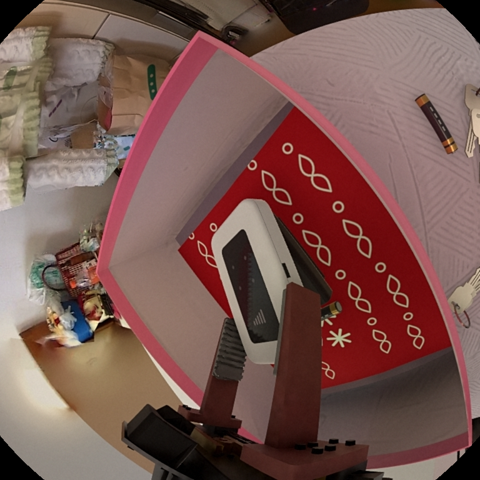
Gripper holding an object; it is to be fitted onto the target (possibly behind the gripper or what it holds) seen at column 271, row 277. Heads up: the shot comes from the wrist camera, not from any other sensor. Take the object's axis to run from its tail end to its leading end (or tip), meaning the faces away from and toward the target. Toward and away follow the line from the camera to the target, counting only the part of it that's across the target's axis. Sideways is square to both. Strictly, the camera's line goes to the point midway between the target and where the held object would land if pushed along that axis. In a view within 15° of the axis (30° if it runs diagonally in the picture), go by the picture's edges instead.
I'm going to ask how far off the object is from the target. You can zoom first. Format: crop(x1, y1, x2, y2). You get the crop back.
crop(140, 170, 390, 420)
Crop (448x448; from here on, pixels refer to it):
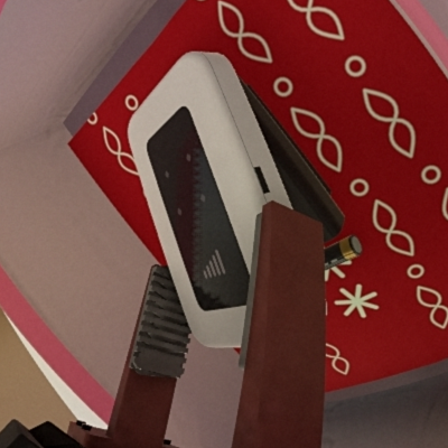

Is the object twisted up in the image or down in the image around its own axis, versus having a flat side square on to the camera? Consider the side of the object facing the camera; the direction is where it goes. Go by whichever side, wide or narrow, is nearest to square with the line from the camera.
up

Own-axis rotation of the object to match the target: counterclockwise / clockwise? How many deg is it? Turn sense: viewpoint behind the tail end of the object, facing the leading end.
counterclockwise, 2°

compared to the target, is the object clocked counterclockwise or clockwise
clockwise

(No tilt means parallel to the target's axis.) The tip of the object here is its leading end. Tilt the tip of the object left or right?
Left

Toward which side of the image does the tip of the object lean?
Right

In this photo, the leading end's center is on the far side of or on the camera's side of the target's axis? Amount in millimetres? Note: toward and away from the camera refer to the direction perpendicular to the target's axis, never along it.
camera's side, 11.9 mm

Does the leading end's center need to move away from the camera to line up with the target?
yes

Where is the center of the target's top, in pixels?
(235, 192)

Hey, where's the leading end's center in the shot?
(226, 205)

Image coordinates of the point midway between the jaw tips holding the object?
(221, 253)

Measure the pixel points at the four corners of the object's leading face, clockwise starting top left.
(224, 43), (337, 323), (222, 335), (150, 122)

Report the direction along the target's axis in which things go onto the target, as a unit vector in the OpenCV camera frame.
[0.50, -0.30, 0.81]

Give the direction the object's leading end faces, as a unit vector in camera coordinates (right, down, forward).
[0.81, -0.07, 0.58]

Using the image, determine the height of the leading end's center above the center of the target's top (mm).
25.7 mm

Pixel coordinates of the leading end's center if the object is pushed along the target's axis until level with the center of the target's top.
(251, 175)

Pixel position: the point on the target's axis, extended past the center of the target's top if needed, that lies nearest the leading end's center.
(208, 223)
